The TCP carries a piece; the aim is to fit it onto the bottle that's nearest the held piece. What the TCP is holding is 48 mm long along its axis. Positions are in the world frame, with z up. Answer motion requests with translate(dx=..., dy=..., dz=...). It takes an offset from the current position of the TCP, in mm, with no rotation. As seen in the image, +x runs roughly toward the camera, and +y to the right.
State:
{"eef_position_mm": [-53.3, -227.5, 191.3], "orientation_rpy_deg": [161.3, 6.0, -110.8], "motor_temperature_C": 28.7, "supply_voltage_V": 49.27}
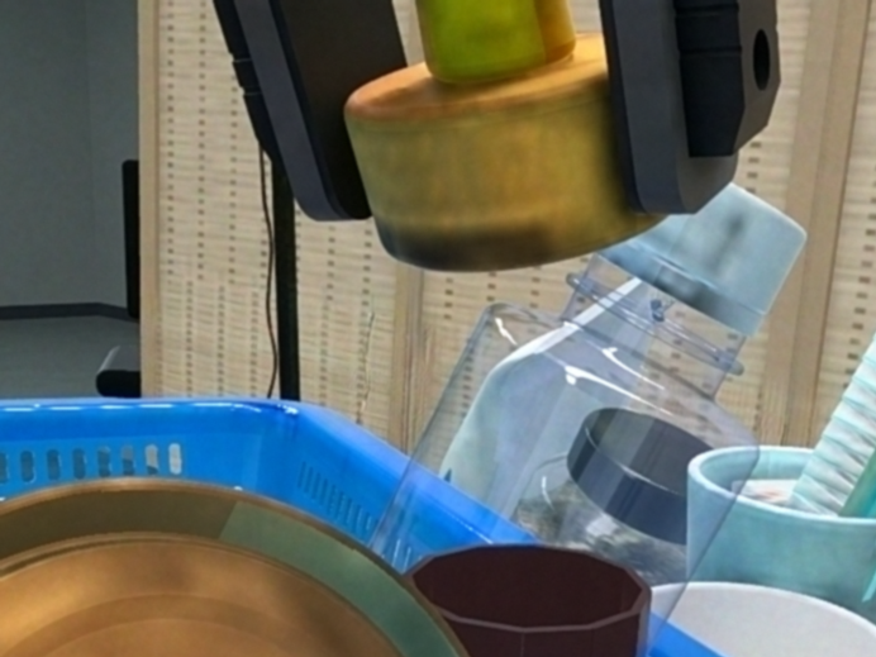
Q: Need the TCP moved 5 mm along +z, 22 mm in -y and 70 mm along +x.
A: translate(dx=70.0, dy=-22.0, dz=5.0)
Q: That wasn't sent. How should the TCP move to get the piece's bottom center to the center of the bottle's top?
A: translate(dx=3.7, dy=2.6, dz=-49.9)
